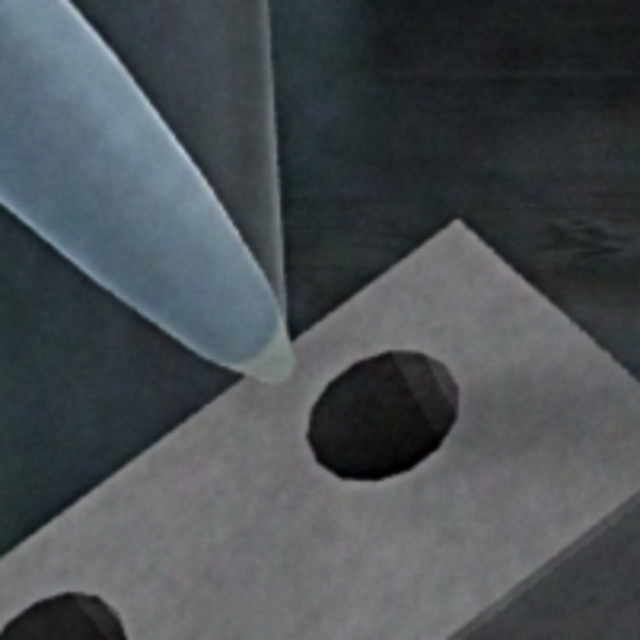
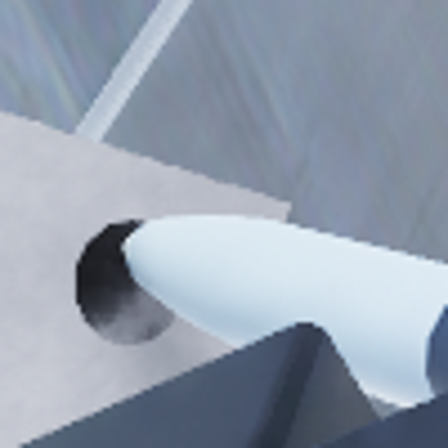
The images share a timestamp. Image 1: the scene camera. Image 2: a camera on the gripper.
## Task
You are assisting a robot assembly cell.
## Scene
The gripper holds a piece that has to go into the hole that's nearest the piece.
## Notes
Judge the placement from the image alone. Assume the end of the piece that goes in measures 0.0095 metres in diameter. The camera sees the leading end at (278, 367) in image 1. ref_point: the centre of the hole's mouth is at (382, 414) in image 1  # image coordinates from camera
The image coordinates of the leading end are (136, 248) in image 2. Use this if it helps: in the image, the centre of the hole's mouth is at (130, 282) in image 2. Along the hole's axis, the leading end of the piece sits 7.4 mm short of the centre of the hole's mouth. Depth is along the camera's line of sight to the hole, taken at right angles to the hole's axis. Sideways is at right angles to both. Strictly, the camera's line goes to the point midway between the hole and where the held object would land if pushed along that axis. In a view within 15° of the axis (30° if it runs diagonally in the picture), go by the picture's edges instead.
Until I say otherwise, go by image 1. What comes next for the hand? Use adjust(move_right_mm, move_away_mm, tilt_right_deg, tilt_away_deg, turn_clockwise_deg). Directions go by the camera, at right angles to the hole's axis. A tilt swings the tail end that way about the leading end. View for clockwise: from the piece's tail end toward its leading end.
adjust(4.5, -1.9, 7, 6, 0)
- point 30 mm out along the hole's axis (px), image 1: (211, 119)
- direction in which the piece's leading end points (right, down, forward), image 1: [0.44, 0.49, 0.75]
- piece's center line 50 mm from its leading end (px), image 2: (362, 314)
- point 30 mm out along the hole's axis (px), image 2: (302, 305)
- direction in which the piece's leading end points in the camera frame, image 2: [-0.43, -0.17, 0.89]
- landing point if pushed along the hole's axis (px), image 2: (97, 243)
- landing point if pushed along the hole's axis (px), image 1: (317, 430)
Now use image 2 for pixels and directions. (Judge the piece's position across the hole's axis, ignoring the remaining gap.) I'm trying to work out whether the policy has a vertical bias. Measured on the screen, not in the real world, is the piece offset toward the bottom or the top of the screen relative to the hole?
Top
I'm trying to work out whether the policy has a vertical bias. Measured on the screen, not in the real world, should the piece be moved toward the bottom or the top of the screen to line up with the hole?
Bottom
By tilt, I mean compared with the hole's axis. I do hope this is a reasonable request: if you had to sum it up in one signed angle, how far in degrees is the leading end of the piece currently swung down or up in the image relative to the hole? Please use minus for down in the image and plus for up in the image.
+4°
